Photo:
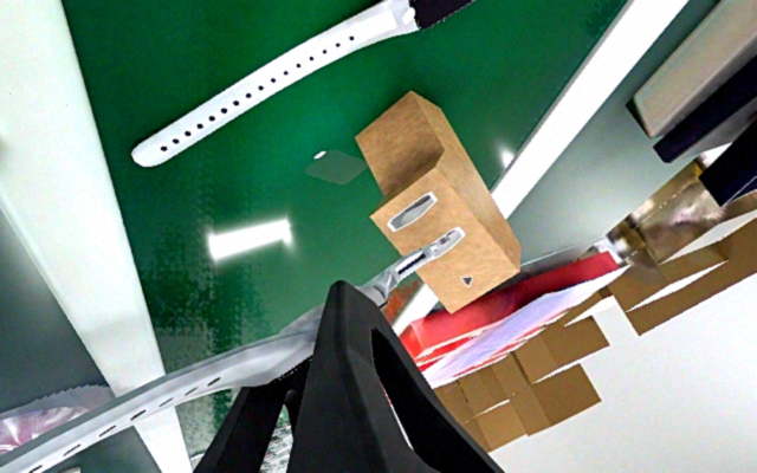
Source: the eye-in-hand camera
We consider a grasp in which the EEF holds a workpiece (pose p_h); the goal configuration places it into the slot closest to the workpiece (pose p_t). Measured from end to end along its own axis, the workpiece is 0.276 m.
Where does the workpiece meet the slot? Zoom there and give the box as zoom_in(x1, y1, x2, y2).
zoom_in(320, 170, 540, 390)
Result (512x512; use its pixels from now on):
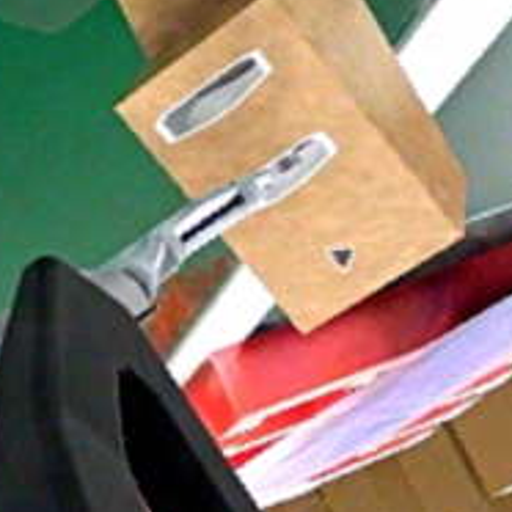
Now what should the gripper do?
Swing the workpiece's back end 9° right and 12° farther from the camera, pivoting on its leading end. Move the workpiece 2.9 mm right and 1.4 mm farther from the camera. Then guide it straight in.
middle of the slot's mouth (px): (278, 178)
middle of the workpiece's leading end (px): (259, 186)
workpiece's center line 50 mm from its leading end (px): (186, 229)
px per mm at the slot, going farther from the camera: 4.5
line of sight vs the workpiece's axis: 16°
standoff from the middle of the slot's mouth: 9.9 mm
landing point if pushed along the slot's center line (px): (267, 167)
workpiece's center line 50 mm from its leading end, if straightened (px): (211, 305)
